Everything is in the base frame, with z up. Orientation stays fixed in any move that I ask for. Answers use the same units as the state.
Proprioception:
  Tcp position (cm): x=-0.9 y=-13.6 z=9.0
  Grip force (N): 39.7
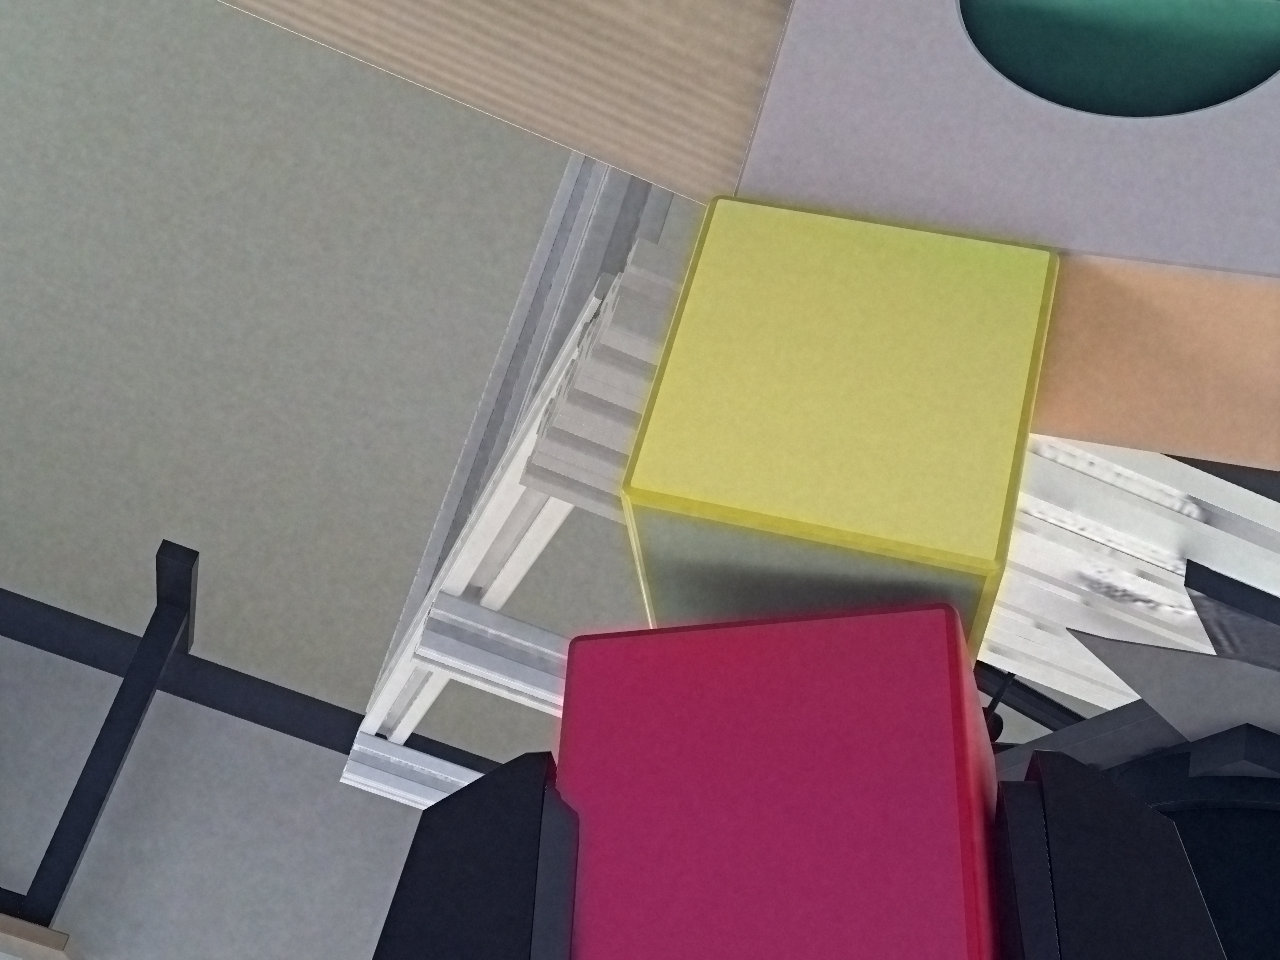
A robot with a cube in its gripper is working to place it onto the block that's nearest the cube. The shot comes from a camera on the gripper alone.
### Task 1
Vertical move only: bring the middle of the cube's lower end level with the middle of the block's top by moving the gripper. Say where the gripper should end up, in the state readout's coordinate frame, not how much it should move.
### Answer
x=-0.9 y=-13.6 z=8.5

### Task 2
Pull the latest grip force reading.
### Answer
39.7 N

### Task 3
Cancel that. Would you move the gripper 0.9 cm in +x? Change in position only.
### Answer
x=0.9 y=0.0 z=0.0
